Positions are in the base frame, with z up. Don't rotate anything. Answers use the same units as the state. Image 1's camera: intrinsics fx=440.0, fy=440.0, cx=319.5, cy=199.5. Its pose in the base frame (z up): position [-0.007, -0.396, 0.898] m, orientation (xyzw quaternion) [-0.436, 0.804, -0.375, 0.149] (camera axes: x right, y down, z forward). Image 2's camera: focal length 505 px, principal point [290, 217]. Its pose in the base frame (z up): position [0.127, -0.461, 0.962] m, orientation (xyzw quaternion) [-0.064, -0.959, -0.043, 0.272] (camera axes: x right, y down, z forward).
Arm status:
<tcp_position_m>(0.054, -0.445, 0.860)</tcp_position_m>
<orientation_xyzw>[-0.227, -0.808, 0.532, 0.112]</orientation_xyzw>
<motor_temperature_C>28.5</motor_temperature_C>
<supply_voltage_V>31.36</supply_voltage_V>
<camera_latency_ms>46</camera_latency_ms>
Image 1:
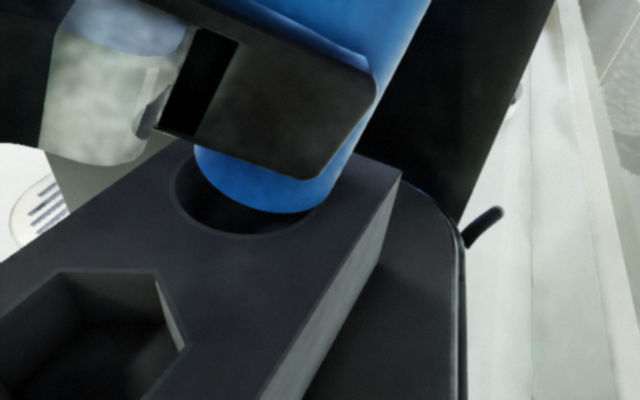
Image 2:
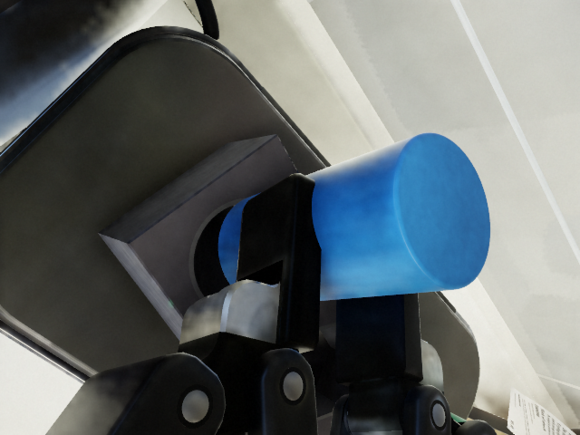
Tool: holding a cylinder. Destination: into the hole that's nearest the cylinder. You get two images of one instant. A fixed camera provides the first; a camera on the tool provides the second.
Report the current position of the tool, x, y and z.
(0.054, -0.445, 0.860)

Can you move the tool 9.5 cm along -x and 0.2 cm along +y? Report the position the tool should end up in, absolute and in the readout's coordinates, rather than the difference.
(-0.041, -0.443, 0.860)
